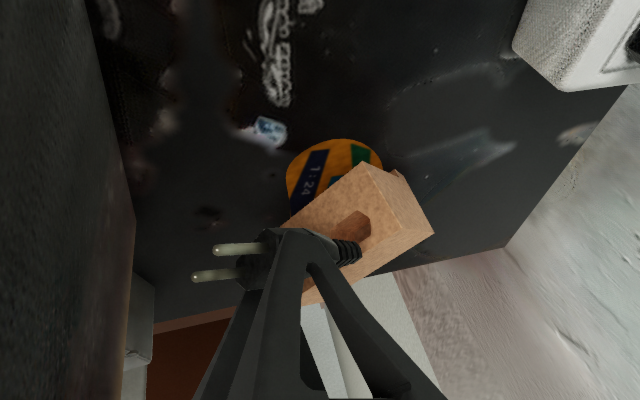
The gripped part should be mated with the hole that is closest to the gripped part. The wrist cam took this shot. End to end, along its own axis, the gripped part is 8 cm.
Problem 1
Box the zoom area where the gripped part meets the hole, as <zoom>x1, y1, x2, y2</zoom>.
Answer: <zoom>220, 100, 460, 340</zoom>
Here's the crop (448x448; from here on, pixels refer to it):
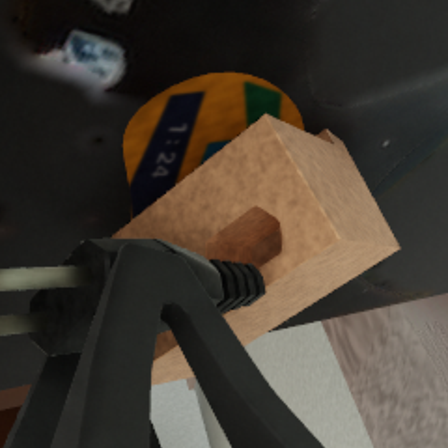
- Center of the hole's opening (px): [242, 247]
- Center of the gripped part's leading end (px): [250, 284]
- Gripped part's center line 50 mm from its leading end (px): [98, 296]
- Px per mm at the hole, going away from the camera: 3.2
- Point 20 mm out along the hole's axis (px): [203, 243]
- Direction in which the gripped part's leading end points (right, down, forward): [0.72, 0.05, 0.69]
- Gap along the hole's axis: 2 mm
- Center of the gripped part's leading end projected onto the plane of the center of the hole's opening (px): [253, 284]

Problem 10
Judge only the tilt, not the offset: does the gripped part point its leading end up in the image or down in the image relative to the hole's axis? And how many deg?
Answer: Up, 4°

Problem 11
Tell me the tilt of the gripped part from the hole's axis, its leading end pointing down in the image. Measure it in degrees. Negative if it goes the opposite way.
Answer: -4

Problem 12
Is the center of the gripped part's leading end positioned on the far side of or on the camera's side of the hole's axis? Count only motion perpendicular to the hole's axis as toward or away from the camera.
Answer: Camera's side

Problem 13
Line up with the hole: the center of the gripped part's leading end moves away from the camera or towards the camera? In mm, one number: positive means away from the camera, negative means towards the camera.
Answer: 4

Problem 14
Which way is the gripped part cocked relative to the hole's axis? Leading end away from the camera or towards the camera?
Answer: Towards

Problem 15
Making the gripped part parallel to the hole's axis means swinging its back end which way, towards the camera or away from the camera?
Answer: Towards
